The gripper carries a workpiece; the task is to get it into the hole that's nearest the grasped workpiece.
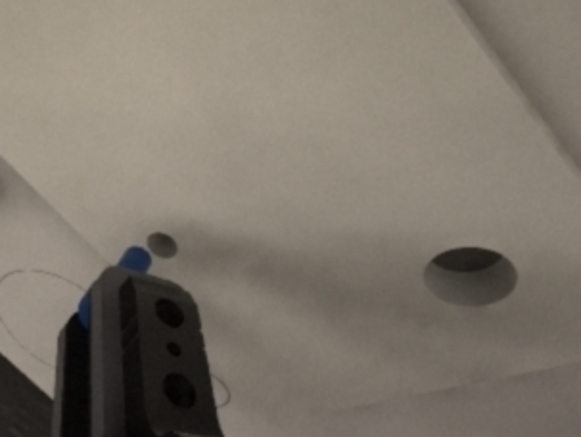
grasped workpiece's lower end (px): (138, 258)
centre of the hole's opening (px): (161, 246)
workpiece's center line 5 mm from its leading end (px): (132, 267)
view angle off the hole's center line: 44°
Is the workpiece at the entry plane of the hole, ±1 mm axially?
no
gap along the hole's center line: 9 mm
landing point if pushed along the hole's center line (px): (150, 237)
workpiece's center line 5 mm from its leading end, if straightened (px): (131, 269)
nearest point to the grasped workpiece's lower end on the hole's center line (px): (150, 266)
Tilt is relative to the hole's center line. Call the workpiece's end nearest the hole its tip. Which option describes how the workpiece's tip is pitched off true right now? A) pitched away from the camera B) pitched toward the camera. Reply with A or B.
A
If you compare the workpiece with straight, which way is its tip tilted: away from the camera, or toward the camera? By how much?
Away from the camera, 11 degrees
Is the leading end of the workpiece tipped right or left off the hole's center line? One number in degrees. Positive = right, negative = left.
0
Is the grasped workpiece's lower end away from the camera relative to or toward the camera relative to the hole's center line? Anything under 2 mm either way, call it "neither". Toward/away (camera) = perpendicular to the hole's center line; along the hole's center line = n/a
neither
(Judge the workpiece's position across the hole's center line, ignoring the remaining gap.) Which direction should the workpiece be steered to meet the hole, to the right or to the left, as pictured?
It should be steered to the right.
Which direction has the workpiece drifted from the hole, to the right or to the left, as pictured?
It has drifted to the left.
